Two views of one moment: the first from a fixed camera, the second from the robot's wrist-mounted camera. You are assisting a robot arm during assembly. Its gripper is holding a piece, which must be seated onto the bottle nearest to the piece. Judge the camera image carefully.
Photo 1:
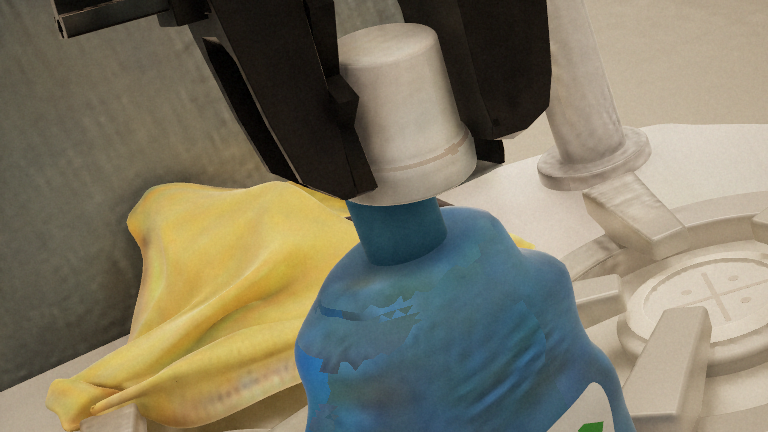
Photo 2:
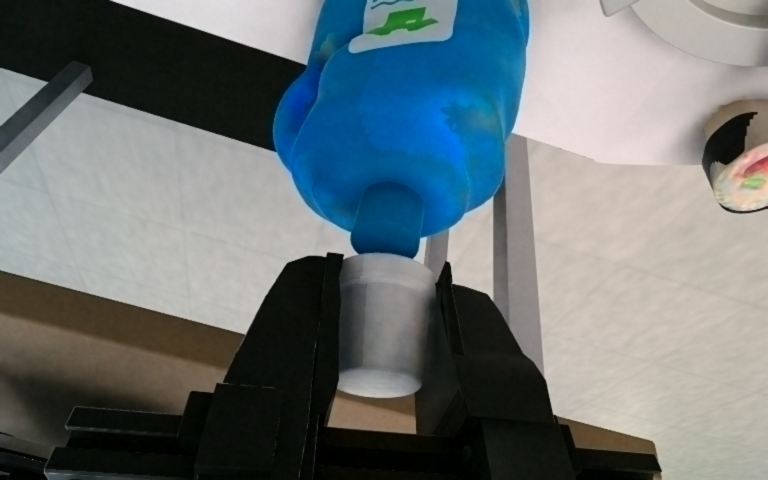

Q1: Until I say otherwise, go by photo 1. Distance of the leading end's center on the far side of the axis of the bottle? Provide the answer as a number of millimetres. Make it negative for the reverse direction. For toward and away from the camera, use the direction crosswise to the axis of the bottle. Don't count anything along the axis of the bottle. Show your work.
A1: Photo 1: leading end at (405, 173), bottle at (385, 184)
Photo 2: leading end at (382, 280), bottle at (384, 245)
Let g be the gap along the axis, d the offset away from photo 1's camera, and s the offset to the right in photo 1
s ≈ 3.9 mm
In photo 1 it looks 0.6 mm out along the axis: 0.93 g + 0.36 d = 0.6
In photo 2 it looks 8.1 mm out along the axis: 0.77 g - 0.6 d + 0.22 s = 8.1
Solving: g = 3.6 mm, d = -7.5 mm
Answer: -7.5

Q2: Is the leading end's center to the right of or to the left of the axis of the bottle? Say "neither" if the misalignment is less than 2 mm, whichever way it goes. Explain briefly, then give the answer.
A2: Leading end at (405, 173), bottle at (385, 184)
Gap along the axis ≈ 3.5 mm
Pushed straight on, it lands at (411, 191)
Its miss has a component of 22.6 px right
Scale that way ≈ 5.73 px/mm
Offset = 22.6 / 5.73 = 3.9 mm
Answer: Right

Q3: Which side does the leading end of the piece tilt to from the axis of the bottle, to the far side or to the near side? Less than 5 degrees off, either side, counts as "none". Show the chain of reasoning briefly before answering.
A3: If it were straight, the piece would be seen about 69° from end-on
It's seen about 66° from end-on
Its back end leans 69 - 66 = 3° to the near side, so its leading end points to the far side
Answer: none

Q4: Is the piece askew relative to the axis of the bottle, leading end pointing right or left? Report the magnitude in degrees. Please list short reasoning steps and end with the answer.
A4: Leading end at (405, 173)
20 mm back along its center line: (384, 64)
If it were straight, that would be at (368, 67)
The difference has a component of 16.0 px right
At about 6.05 px/mm, that's 16.0 / 6.05 = 2.6 mm
Its back end leans asin(2.6 / 20) = 7° that way, so its leading end points left
Answer: Left, 7 degrees
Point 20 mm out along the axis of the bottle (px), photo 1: (348, 81)
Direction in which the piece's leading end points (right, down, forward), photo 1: [0.18, 0.88, 0.43]
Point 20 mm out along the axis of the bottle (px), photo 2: (369, 323)
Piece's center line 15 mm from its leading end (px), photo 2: (378, 342)
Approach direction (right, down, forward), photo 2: [0.14, -0.75, 0.65]
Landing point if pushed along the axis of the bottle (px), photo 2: (384, 268)
